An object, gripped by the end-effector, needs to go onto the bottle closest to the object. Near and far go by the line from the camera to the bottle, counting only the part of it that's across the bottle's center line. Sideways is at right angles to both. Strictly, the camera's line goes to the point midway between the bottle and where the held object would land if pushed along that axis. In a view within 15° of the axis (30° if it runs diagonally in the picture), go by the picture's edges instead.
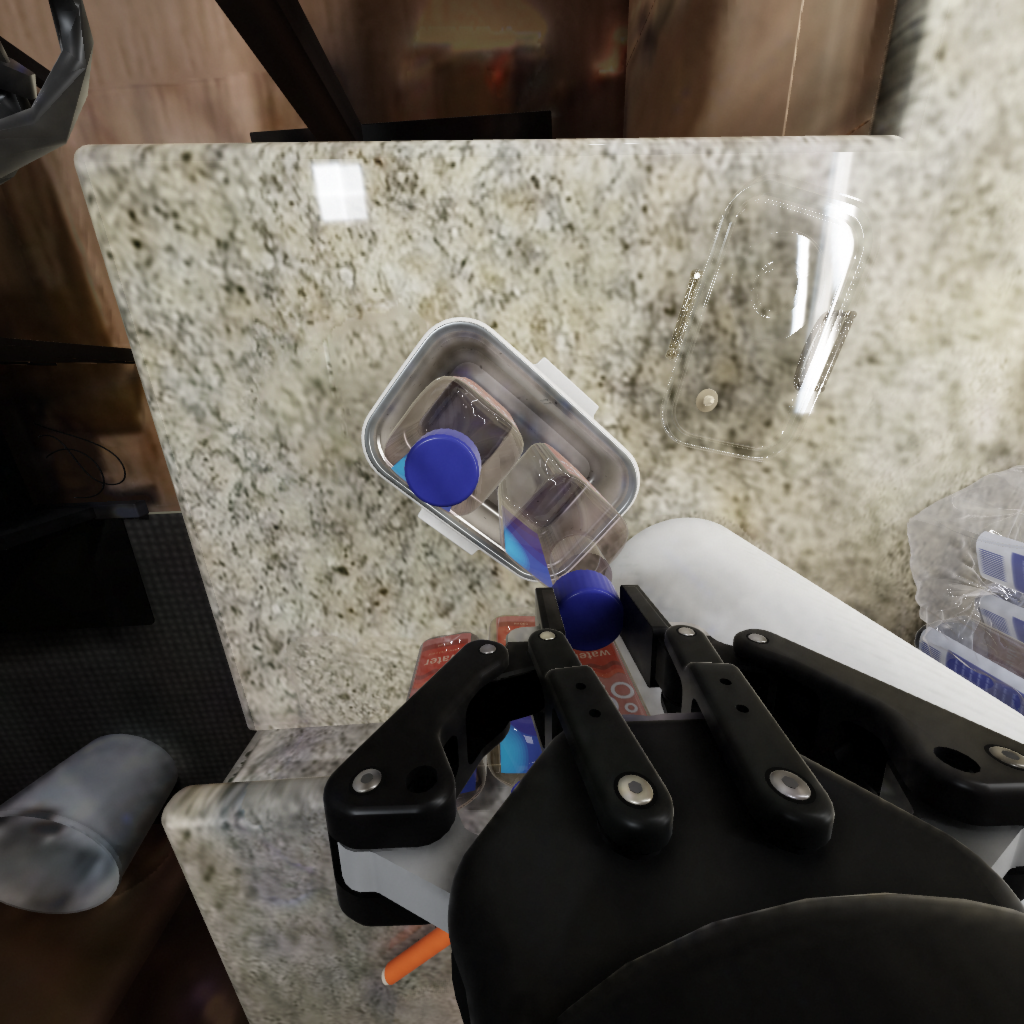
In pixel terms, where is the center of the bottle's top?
(584, 578)

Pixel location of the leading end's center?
(581, 600)

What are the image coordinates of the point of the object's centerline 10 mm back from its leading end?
(586, 613)

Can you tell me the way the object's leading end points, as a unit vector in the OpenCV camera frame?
[-0.02, -0.31, 0.95]

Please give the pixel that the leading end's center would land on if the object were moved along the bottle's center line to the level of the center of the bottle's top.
(579, 595)

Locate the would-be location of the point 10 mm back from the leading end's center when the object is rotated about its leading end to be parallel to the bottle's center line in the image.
(587, 613)

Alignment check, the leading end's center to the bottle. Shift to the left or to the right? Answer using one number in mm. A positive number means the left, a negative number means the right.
-5

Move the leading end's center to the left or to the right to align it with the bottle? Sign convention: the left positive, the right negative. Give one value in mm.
-5

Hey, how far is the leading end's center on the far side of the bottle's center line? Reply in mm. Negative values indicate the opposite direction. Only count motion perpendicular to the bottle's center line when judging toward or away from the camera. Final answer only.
+7

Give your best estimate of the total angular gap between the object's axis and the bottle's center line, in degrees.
2
